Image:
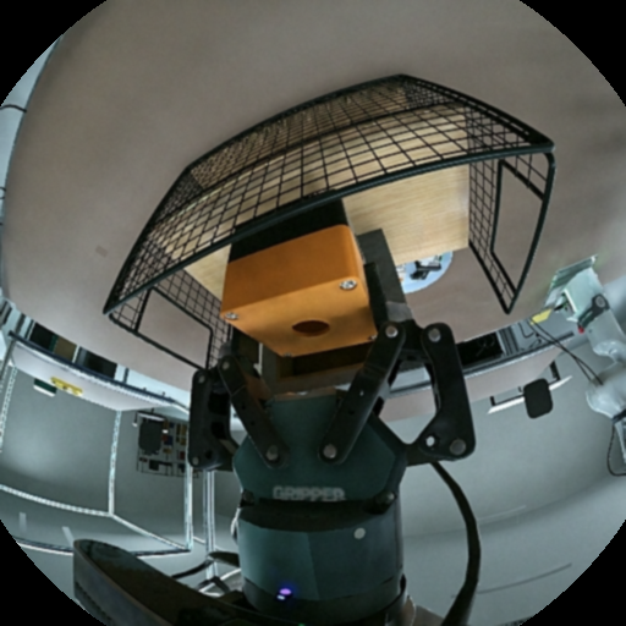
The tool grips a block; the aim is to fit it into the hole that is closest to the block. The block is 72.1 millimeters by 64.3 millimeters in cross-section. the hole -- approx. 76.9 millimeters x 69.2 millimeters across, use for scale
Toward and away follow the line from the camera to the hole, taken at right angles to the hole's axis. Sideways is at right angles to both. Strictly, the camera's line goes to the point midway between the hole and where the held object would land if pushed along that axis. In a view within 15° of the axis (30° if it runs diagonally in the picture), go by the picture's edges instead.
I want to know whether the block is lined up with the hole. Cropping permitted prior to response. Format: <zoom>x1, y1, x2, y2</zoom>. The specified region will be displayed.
<zoom>230, 220, 480, 470</zoom>
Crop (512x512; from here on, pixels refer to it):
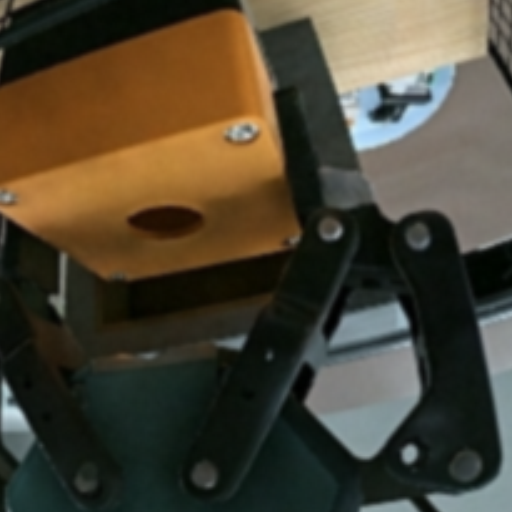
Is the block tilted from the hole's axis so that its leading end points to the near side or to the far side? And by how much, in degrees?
far side, 5 degrees
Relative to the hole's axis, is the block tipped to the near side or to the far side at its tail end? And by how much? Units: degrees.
near side, 5 degrees
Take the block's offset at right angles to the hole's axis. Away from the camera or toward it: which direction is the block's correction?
Toward the camera.
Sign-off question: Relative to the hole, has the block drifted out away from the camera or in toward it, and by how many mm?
Out away from the camera, 7.4 mm
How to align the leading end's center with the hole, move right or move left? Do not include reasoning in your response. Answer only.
left
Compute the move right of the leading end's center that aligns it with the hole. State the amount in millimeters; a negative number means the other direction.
-8.1
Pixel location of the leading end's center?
[199, 182]
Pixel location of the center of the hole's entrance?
[196, 216]
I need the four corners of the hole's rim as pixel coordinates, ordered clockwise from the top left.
[104, 166], [282, 113], [317, 281], [102, 325]
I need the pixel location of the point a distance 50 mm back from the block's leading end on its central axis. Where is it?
[143, 105]
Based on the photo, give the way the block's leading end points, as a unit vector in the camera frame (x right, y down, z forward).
[0.36, 0.43, 0.83]
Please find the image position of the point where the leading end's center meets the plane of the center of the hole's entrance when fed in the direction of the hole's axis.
[204, 189]
